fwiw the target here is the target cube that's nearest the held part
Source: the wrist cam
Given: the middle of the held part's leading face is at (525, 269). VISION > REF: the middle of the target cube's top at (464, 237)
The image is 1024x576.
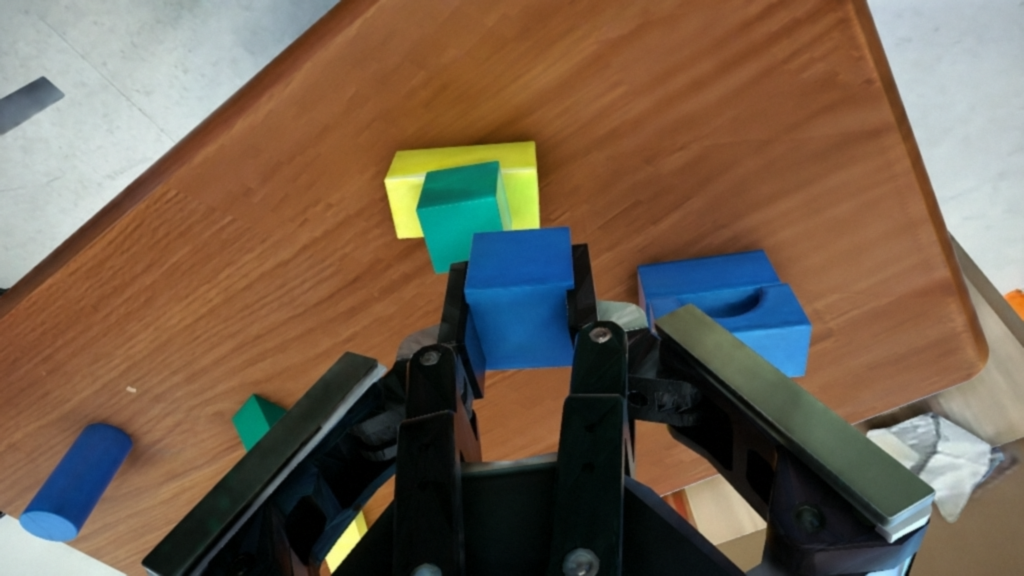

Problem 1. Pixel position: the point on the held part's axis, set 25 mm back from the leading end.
(524, 321)
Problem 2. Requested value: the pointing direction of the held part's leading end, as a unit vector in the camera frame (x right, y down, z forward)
[0.03, -0.60, 0.80]
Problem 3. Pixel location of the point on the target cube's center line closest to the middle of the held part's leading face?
(456, 292)
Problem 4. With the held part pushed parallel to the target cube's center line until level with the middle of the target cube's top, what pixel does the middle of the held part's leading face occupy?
(525, 215)
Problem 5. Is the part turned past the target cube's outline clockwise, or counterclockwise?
clockwise
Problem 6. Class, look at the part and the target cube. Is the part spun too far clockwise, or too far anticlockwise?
clockwise
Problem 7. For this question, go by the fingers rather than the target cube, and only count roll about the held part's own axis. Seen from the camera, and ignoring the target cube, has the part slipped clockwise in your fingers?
Yes
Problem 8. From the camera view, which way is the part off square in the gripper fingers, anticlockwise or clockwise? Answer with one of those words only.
clockwise
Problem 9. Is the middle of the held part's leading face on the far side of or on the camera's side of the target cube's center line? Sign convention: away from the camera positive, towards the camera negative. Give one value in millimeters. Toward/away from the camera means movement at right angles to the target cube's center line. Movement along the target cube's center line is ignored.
-11
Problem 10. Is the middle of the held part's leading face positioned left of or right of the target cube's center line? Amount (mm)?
right, 21 mm
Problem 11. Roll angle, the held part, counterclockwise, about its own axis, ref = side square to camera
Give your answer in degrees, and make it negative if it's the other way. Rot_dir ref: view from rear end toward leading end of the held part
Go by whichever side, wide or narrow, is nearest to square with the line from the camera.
+6
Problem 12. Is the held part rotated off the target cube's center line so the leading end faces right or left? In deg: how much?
right, 1°
